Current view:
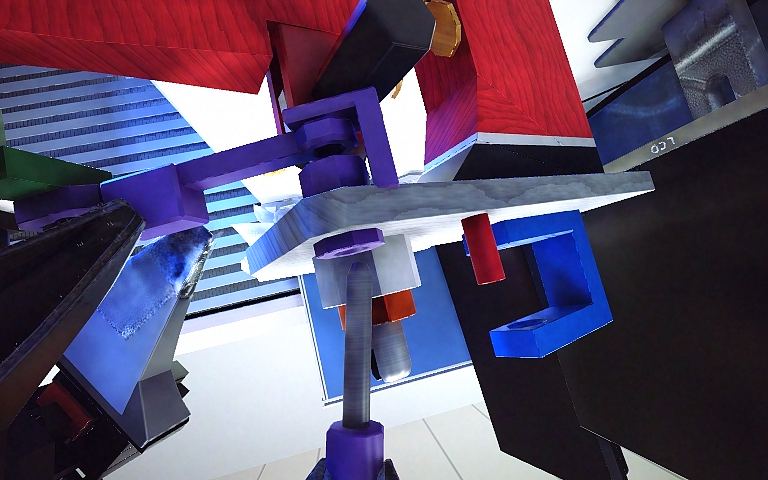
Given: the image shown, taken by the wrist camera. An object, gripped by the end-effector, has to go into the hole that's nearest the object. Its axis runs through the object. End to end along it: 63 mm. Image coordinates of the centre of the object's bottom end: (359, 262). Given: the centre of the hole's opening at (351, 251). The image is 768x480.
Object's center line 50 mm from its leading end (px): (355, 462)
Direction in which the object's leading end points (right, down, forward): [0.01, -0.98, 0.20]
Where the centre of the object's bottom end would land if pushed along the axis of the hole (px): (356, 249)
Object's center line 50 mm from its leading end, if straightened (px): (403, 451)
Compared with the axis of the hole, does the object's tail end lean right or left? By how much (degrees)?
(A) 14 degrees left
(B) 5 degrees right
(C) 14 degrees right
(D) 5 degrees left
A
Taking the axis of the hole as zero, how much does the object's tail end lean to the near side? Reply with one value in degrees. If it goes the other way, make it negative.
3
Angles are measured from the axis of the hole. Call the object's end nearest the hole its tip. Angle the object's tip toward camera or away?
toward
